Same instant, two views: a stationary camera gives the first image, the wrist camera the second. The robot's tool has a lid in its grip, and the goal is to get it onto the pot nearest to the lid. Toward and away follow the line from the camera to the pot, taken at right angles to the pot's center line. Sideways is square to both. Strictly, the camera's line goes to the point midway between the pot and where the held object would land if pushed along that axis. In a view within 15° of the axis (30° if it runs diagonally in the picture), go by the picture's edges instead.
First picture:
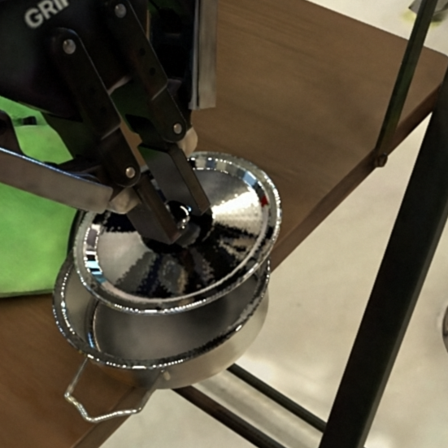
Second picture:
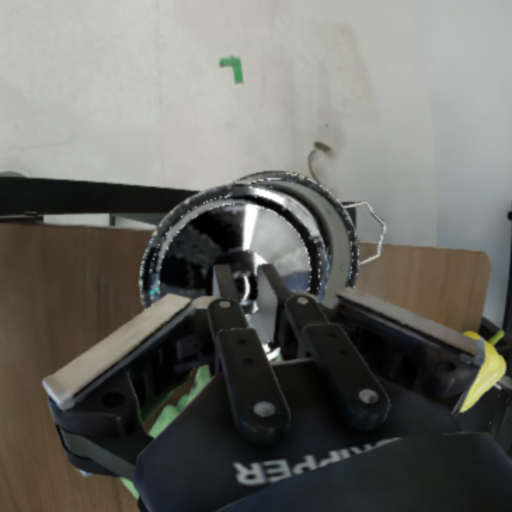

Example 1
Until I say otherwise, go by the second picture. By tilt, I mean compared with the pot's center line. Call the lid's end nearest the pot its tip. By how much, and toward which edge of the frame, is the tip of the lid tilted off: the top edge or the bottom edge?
3.2° toward the top edge

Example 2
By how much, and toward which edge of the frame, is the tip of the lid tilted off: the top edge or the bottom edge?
3.2° toward the top edge
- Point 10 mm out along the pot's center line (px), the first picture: (156, 261)

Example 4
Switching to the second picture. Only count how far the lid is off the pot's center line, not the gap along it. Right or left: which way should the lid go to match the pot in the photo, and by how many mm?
Right, 21.9 mm
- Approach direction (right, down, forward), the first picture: [0.03, 0.62, 0.78]
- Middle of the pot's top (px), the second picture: (277, 265)
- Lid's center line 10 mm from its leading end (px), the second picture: (242, 287)
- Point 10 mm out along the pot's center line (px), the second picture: (282, 269)
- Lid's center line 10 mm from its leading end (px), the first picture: (172, 216)
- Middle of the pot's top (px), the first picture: (162, 274)
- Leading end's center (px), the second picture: (237, 282)

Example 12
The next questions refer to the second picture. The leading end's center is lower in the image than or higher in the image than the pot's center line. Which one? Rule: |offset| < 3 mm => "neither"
Lower

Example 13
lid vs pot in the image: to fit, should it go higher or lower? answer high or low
high
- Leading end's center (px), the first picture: (179, 230)
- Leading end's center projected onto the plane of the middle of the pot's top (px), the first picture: (182, 237)
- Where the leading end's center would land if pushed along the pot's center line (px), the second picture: (236, 279)
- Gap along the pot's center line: 5.2 mm

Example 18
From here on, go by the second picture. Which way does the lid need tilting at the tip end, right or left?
Right

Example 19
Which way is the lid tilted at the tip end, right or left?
Left

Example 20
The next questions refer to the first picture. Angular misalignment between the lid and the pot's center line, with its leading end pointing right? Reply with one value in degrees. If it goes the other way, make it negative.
4.3

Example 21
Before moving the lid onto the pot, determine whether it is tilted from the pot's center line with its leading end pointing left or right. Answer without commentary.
Right
